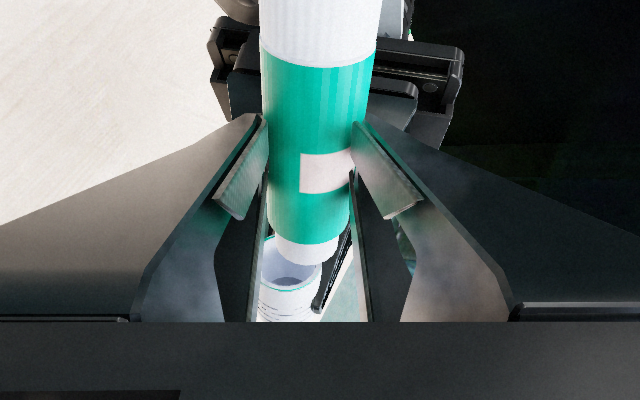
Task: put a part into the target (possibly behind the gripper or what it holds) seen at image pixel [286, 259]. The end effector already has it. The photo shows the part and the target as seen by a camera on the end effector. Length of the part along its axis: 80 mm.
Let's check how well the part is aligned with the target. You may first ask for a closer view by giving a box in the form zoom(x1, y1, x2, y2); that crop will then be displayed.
zoom(100, 0, 490, 390)
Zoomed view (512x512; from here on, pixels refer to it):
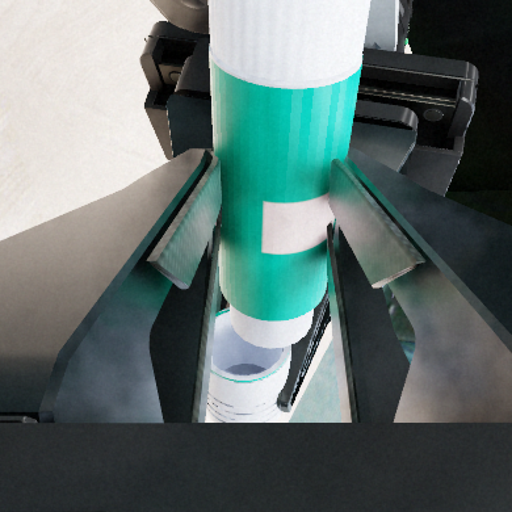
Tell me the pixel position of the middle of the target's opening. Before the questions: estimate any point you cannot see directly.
[244, 340]
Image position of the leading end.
[271, 314]
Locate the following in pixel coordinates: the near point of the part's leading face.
[271, 348]
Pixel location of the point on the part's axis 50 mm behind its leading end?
[281, 136]
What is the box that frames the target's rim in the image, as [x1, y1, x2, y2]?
[203, 308, 285, 375]
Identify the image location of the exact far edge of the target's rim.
[245, 308]
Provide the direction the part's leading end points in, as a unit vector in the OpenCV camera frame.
[-0.06, 0.70, 0.72]
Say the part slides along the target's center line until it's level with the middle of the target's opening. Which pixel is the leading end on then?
[269, 349]
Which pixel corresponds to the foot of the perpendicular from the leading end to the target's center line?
[244, 305]
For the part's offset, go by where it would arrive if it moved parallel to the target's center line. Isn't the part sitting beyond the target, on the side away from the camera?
No
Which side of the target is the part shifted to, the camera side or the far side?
The camera side, 2.6 mm.
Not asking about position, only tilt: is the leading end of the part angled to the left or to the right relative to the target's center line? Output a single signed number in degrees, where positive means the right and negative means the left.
-0.3
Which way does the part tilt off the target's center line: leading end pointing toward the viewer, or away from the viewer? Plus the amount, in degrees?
Toward, 0.9 deg
